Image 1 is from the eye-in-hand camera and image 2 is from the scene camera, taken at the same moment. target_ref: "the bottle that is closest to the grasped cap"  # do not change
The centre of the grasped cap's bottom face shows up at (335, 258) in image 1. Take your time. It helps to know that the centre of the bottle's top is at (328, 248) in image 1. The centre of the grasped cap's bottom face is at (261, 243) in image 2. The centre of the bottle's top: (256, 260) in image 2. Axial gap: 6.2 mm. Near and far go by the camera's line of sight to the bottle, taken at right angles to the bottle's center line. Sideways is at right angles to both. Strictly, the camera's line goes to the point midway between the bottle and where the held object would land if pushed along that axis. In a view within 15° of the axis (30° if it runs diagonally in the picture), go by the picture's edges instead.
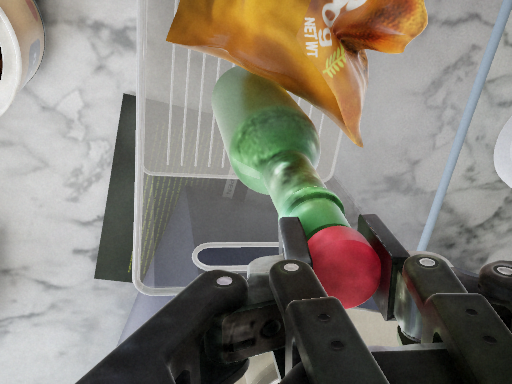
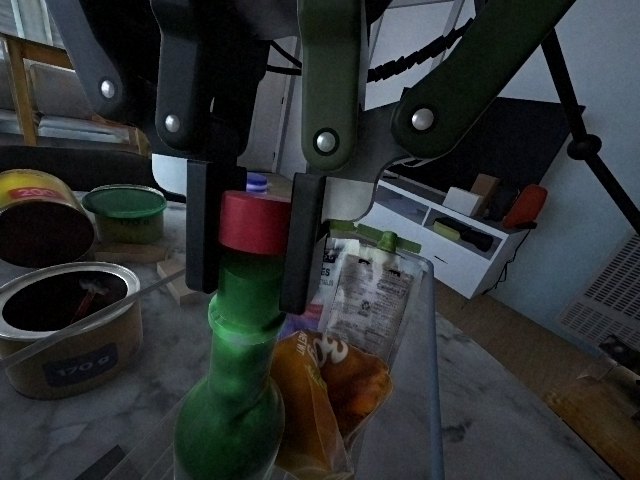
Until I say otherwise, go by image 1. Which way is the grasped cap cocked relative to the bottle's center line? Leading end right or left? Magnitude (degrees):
0°
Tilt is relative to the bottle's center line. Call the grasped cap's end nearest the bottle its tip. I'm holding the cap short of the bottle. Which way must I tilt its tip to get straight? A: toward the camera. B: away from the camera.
A
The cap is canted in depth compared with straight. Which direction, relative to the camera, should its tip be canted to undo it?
Toward the camera
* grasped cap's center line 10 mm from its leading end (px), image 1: (342, 271)
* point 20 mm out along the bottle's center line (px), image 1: (349, 285)
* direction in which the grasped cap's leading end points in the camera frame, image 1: [-0.07, -0.28, 0.96]
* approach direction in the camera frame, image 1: [-0.19, -0.48, 0.86]
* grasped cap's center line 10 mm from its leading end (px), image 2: (265, 210)
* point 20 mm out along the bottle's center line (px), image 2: (266, 199)
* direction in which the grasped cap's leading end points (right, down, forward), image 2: [-0.17, 0.97, 0.20]
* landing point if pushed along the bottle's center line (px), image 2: (258, 260)
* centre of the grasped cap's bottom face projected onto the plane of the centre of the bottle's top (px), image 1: (329, 248)
